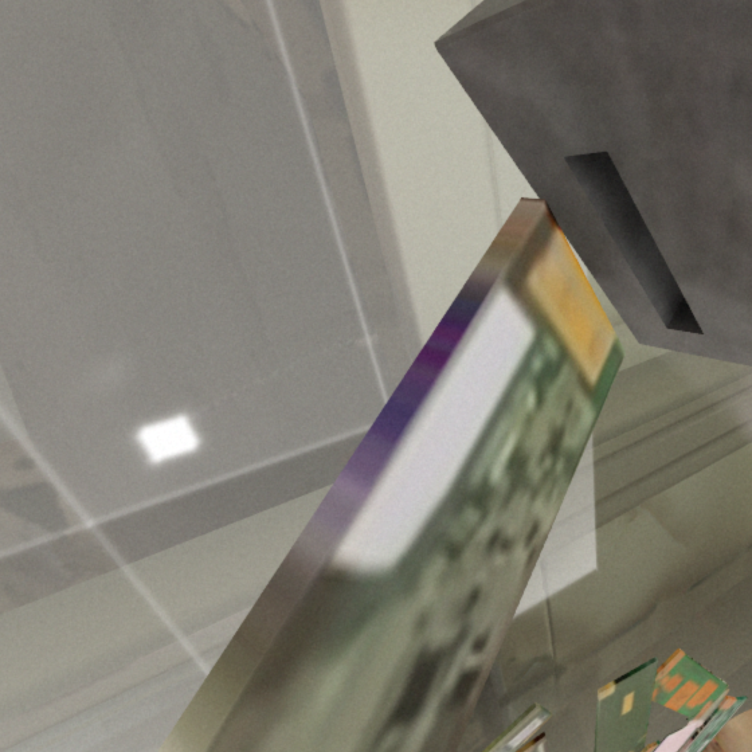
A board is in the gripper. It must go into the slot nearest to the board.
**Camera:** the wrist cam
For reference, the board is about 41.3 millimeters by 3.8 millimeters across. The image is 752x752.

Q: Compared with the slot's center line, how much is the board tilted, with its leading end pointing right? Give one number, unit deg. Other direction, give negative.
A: -5
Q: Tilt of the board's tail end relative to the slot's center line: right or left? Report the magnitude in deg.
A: right, 5°
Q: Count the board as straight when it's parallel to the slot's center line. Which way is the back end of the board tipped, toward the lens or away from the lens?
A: Toward the lens
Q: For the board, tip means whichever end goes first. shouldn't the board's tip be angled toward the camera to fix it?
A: yes
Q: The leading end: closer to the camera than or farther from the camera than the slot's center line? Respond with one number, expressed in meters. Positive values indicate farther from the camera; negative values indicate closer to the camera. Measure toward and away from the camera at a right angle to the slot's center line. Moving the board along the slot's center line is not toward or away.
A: -0.005
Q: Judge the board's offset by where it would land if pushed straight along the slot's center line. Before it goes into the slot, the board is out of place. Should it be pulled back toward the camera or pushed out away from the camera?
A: Pushed out
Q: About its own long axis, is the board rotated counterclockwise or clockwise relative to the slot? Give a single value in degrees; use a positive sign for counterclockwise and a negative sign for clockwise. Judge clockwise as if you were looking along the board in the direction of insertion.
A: -12
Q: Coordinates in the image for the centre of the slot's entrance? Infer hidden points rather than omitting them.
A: (643, 257)
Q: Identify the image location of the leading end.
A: (585, 288)
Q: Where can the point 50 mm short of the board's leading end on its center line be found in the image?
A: (409, 633)
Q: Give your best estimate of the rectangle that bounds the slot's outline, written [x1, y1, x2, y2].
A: [563, 151, 704, 334]
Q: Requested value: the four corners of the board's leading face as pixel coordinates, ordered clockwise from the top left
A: (524, 192), (548, 194), (626, 353), (608, 349)
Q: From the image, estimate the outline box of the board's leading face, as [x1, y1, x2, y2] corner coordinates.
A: [524, 192, 626, 353]
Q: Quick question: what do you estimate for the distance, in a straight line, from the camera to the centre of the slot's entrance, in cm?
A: 8.9 cm
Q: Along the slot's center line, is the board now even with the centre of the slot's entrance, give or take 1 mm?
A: no
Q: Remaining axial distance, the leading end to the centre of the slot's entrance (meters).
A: 0.014 m
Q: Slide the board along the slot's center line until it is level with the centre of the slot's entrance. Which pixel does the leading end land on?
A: (623, 227)
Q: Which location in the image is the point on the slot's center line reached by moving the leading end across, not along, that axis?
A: (607, 317)
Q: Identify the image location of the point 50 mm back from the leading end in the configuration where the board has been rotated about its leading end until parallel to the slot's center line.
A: (378, 612)
